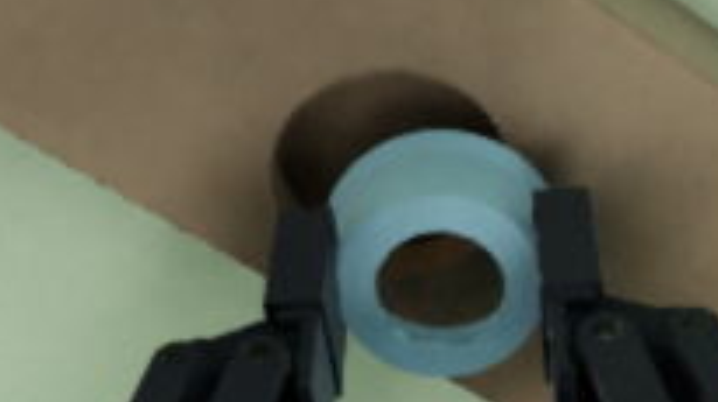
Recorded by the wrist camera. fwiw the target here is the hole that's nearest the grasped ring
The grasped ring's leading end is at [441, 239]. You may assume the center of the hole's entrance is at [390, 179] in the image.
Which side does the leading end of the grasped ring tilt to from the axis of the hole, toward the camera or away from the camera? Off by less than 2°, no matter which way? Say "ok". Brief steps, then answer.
If it were straight, the grasped ring would be seen about 32° from end-on
It's seen about 27° from end-on
Its back end leans 32 - 27 = 5° toward the camera, so its leading end points away from the camera
So: Away

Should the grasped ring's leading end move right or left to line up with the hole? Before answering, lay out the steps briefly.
Leading end at [441, 239], hole at [390, 179]
Gap along the axis ≈ 6.9 mm
Pushed straight in, it lands at [441, 215]
Its miss has a component of 52.2 px right
Scale that way ≈ 6.51 px/mm
Offset = 52.2 / 6.51 = 8.0 mm
So: Left

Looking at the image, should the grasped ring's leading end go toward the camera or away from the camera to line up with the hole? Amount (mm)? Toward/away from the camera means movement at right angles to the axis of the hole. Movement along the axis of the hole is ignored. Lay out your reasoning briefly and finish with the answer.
Leading end at [441, 239], hole at [390, 179]
Gap along the axis ≈ 6.9 mm
Pushed straight in, it lands at [441, 215]
Its miss has a component of 34.6 px away from the camera
Scale that way ≈ 5.61 px/mm
Offset = 34.6 / 5.61 = 6.2 mm
So: 6.2 mm toward

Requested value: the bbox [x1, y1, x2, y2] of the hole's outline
[270, 70, 510, 279]

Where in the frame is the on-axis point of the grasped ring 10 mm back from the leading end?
[440, 270]

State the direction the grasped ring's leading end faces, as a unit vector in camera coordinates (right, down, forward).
[0.06, -0.44, 0.90]

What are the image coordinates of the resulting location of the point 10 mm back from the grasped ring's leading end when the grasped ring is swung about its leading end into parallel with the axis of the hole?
[441, 276]

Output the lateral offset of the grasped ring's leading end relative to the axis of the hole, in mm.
10.1
